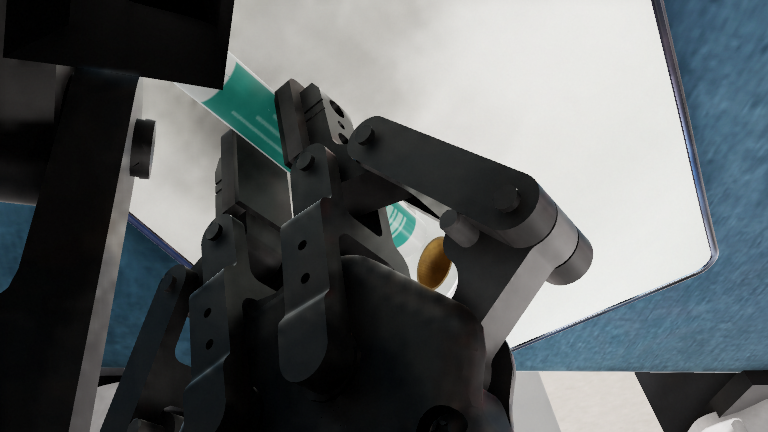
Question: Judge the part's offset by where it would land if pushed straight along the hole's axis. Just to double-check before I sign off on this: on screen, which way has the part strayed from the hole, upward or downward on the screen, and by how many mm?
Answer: Upward, 5 mm
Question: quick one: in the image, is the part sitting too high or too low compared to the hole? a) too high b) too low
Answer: a
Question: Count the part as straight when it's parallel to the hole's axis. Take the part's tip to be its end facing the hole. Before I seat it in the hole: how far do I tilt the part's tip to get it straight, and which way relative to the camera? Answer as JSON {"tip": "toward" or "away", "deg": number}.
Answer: {"tip": "toward", "deg": 11.1}
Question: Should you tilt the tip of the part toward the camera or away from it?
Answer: toward
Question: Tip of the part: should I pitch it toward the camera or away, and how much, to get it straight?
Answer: Toward, 11.1°
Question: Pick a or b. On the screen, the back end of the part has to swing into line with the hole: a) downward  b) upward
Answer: a
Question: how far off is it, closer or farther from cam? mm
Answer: farther, 5 mm
